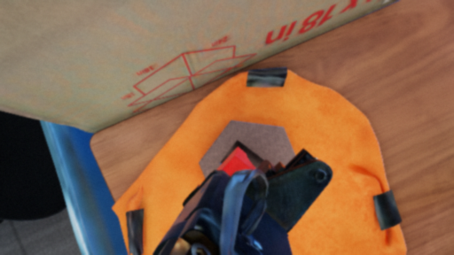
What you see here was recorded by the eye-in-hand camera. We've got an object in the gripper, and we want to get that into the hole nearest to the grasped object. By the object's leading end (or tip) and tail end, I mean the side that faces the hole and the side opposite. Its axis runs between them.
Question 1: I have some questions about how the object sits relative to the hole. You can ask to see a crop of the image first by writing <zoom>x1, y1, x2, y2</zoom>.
<zoom>170, 90, 310, 230</zoom>
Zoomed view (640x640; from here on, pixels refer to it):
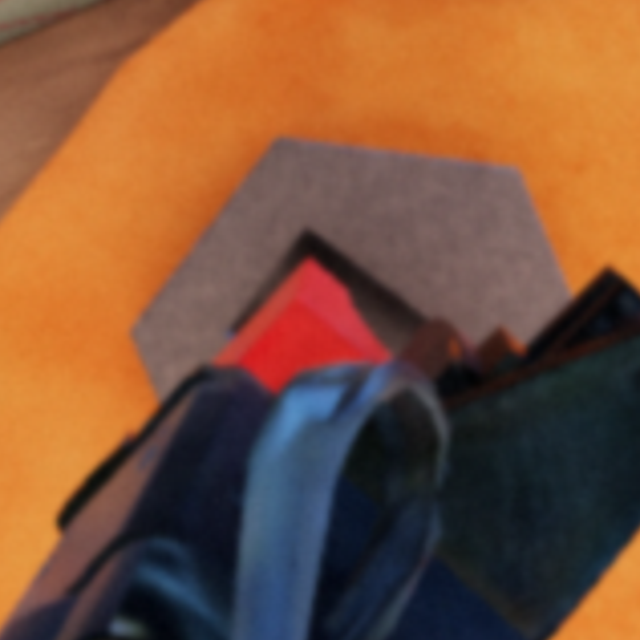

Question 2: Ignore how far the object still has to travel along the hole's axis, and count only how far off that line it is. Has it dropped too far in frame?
Yes

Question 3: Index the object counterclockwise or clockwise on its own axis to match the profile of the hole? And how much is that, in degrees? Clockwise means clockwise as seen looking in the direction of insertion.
Counterclockwise, 4°

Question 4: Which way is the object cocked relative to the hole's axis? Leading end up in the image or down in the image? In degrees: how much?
Up, 7°

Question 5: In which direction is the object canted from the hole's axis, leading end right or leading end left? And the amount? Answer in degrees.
Right, 8°

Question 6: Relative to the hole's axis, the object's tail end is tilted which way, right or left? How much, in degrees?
Left, 8°
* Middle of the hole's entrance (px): (372, 362)
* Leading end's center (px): (373, 412)
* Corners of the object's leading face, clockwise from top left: (308, 255), (543, 461), (436, 566), (208, 365)
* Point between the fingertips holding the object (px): (378, 436)
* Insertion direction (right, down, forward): [-0.03, 0.01, 1.00]
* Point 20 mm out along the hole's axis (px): (388, 382)
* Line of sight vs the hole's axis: 14°
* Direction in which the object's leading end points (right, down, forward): [0.11, -0.12, 0.99]
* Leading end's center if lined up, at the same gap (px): (393, 389)
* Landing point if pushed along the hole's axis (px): (355, 382)
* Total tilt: 11°
